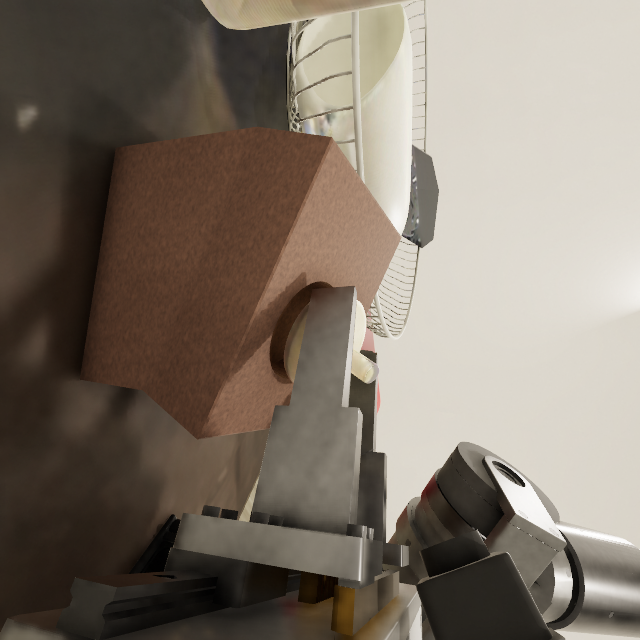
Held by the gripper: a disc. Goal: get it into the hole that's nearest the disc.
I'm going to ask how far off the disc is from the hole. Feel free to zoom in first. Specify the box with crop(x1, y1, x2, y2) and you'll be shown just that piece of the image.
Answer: crop(240, 230, 420, 410)
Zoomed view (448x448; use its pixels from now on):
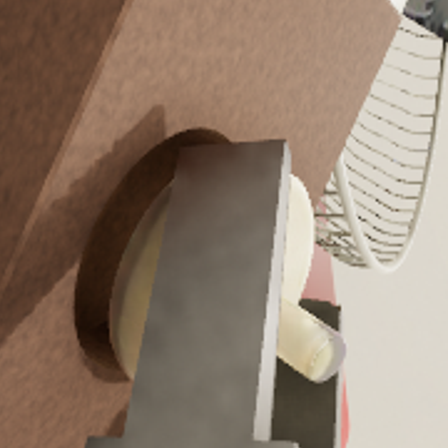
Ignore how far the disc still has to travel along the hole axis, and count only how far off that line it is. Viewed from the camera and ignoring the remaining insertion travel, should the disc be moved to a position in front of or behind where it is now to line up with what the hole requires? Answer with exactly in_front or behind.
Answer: in_front
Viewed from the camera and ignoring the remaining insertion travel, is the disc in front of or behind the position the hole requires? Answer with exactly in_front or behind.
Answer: behind
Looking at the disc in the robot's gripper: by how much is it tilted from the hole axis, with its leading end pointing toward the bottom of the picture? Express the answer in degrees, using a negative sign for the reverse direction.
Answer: 1
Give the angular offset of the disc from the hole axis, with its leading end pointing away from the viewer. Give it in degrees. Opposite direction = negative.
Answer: 1
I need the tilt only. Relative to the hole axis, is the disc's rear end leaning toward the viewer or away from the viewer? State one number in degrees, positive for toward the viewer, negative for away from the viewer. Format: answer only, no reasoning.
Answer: 1
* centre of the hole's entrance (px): [167, 252]
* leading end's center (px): [190, 267]
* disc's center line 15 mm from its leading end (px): [264, 304]
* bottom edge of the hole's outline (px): [107, 368]
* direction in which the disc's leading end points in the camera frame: [-0.78, -0.35, 0.51]
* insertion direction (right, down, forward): [-0.78, -0.37, 0.50]
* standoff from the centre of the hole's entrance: 1.9 mm
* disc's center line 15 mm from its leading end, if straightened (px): [263, 305]
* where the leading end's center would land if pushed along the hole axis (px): [181, 263]
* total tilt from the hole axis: 1°
